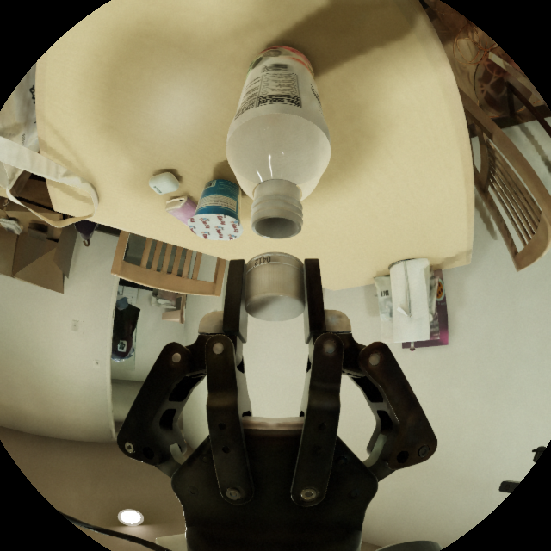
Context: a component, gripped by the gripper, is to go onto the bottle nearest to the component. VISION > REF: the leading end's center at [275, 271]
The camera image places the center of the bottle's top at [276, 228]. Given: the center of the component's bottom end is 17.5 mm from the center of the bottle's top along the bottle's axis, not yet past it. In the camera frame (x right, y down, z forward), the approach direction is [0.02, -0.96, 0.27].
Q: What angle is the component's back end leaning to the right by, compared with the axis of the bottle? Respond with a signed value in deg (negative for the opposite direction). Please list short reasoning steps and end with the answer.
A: Leading end at [275, 271]
20 mm back along its center line: [274, 304]
If it were straight, that would be at [274, 308]
The difference has a component of 0.6 px to the right
At about 1.99 px/mm, that's 0.6 / 1.99 = 0.3 mm
Its back end leans asin(0.3 / 20) = 1° that way, so its leading end points to the left
Answer: 1

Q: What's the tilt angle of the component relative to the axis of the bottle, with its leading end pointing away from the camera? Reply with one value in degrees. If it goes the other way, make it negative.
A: 19

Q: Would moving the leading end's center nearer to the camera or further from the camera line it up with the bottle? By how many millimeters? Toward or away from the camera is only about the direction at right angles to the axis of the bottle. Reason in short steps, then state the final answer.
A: Leading end at [275, 271], bottle at [276, 228]
Gap along the axis ≈ 17.5 mm
Pushed straight on, it lands at [275, 241]
Its miss has a component of 13.0 px further from the camera
Scale that way ≈ 0.83 px/mm
Offset = 13.0 / 0.83 = 15.7 mm
Answer: 15.7 mm nearer
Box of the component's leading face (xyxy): [244, 251, 305, 287]
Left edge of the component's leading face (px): [245, 270]
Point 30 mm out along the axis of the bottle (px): [275, 287]
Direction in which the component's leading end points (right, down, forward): [0.00, -0.82, 0.57]
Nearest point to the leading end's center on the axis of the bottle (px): [275, 261]
